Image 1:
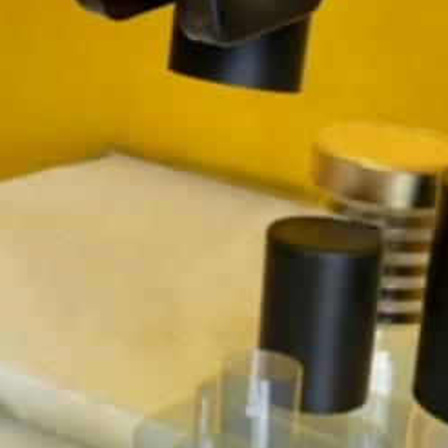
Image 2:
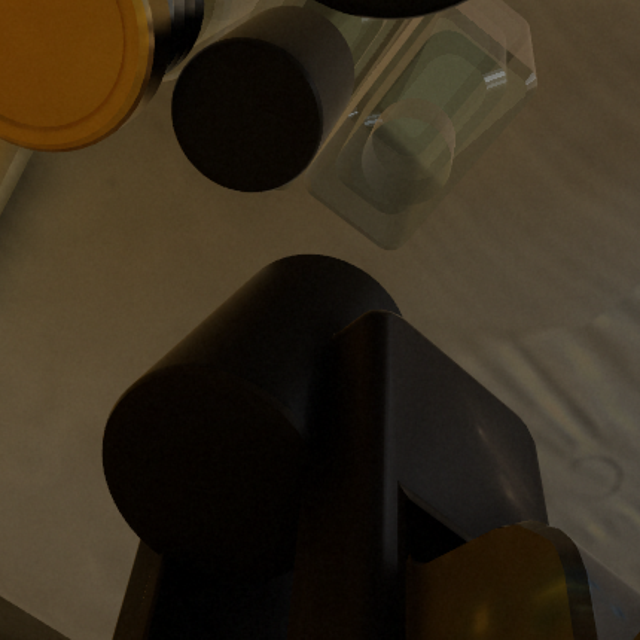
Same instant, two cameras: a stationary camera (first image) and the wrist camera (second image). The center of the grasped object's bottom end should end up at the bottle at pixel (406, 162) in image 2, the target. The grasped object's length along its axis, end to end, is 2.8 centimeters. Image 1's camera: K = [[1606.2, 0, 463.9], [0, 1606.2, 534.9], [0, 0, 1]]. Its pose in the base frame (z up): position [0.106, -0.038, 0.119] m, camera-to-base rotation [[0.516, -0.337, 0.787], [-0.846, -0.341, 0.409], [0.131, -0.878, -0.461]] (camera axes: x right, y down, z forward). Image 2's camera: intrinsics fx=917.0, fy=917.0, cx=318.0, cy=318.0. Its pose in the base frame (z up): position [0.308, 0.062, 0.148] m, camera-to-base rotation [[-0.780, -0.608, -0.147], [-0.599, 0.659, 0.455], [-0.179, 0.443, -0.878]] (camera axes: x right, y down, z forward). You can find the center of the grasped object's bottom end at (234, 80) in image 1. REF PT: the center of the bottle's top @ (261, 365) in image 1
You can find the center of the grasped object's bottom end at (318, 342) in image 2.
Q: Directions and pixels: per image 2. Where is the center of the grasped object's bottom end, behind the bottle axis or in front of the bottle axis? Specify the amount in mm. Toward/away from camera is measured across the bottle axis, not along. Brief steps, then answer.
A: Image 2: leading end at (318, 342), bottle at (406, 162)
Image 1: leading end at (234, 80), bottle at (261, 365)
Let g be the gap along the axis, d the offset away from image 2's camera, and s the offset to the right in image 2
s ≈ -2.6 mm
In image 2 it looks 20.1 mm out along the axis: 0.3 g + 0.95 d + 0.03 s = 20.1
In image 1 it looks 40.2 mm out along the axis: 0.93 g + 0.1 d - 0.37 s = 40.2
Solving: g = 41.3 mm, d = 8.2 mm
Answer: 8.2 mm behind
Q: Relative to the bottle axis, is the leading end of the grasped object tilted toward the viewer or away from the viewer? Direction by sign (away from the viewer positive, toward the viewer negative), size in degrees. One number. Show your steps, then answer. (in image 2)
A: Leading end at (318, 342)
20 mm back along its center line: (245, 437)
If it were straight, that would be at (275, 454)
The difference has a component of 4.1 px toward the viewer
At about 9.62 px/mm, that's 4.1 / 9.62 = 0.4 mm
Its back end leans asin(0.4 / 20) = 1° that way, so its leading end points away from the viewer
Answer: 1
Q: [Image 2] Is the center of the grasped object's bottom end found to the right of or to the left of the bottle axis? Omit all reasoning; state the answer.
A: left
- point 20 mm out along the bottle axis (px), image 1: (271, 239)
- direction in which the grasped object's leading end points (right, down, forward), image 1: [-0.18, 0.93, 0.33]
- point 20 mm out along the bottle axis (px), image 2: (390, 211)
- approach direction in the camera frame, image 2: [0.18, -0.44, 0.88]
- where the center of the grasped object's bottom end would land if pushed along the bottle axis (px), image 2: (370, 206)
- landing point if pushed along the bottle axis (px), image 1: (217, 349)
